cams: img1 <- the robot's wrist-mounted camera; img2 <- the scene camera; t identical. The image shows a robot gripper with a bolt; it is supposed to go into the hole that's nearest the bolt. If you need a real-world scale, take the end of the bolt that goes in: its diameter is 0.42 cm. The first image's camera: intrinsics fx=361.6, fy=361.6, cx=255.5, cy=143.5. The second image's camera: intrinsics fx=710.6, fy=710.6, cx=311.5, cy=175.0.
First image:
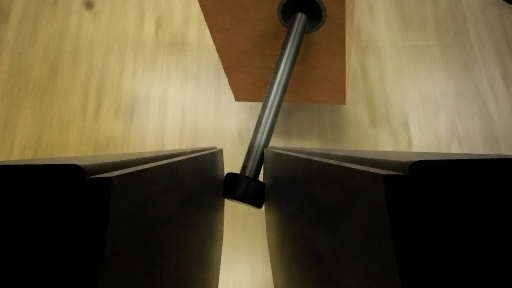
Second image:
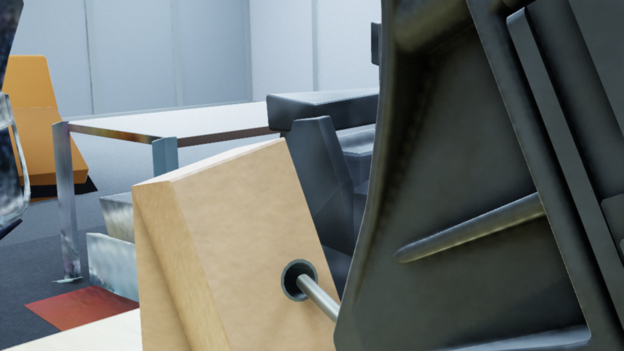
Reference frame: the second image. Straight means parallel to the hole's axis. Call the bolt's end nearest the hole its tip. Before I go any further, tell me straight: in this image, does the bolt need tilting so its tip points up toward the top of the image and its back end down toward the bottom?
No

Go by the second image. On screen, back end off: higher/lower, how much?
Lower, 19°
